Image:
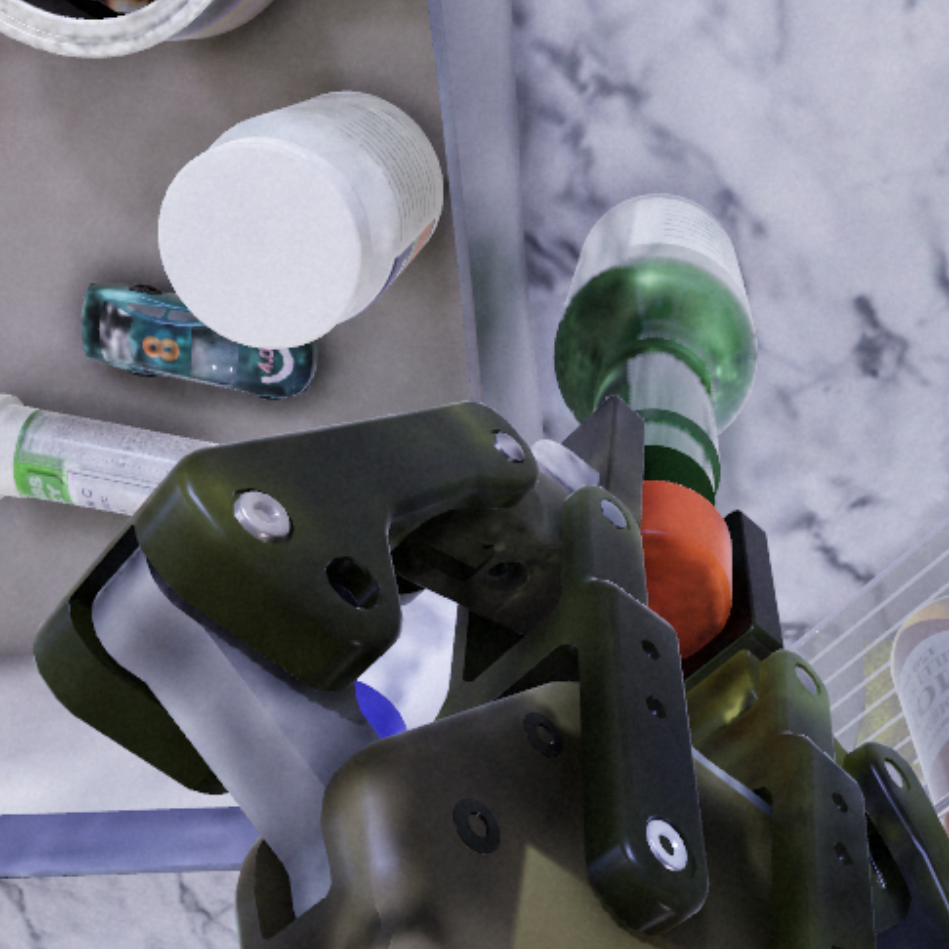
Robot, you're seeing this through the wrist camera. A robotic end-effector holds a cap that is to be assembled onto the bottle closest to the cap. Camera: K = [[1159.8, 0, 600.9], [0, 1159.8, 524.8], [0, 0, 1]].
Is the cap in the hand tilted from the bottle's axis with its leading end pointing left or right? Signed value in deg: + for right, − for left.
2
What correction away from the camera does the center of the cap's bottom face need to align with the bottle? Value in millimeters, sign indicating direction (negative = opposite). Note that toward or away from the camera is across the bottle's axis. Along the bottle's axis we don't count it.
0
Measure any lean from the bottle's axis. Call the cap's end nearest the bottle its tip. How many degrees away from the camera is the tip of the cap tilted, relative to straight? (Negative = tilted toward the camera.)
-7°
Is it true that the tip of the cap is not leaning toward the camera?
No
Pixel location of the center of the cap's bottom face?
[652, 547]
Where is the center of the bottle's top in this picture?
[650, 504]
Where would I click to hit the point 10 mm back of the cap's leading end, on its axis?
[648, 582]
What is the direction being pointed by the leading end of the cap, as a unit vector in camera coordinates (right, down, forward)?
[0.09, -0.54, 0.84]
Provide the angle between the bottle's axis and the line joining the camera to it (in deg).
25 degrees
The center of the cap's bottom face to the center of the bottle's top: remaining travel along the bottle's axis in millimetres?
16 mm
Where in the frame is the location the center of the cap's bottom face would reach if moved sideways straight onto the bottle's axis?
[649, 546]
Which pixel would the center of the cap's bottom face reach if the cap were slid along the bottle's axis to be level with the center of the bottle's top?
[652, 505]
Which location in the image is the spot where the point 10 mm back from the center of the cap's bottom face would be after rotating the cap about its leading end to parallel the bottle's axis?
[651, 575]
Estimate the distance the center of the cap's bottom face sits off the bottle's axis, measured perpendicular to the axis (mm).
0 mm
